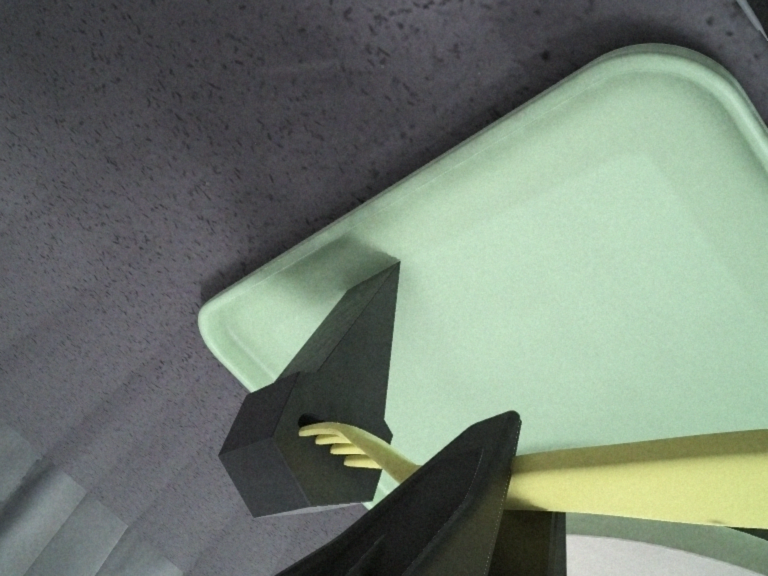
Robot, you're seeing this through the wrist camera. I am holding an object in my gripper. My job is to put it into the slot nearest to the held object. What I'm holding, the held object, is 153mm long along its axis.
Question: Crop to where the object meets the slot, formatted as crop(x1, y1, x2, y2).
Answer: crop(160, 236, 500, 576)
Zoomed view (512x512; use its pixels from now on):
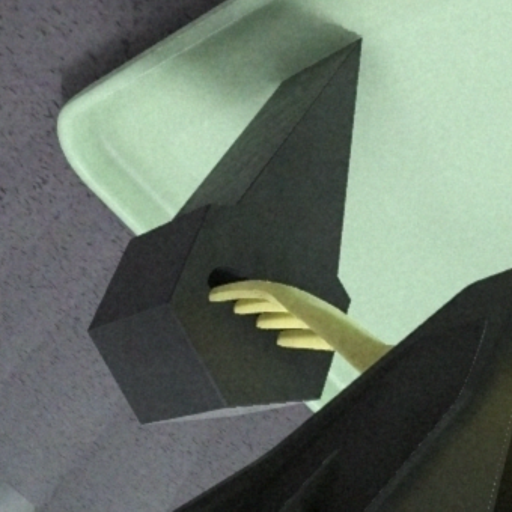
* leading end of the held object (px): (247, 315)
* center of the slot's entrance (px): (266, 301)
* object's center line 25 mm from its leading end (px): (317, 312)
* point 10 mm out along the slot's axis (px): (294, 292)
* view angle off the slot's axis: 37 degrees
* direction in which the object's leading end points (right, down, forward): [-0.58, 0.20, 0.79]
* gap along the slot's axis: 2.3 mm
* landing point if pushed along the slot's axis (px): (241, 317)
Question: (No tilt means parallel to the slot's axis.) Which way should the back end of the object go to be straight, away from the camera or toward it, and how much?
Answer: Away from the camera, 6 degrees.
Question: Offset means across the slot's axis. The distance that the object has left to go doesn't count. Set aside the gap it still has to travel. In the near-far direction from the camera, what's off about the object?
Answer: It's too near the camera.
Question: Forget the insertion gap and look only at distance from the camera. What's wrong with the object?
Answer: Too close to the camera.
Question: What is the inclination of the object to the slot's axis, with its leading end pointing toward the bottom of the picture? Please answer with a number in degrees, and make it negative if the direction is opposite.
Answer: -7
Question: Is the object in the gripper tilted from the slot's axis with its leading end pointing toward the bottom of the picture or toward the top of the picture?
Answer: up
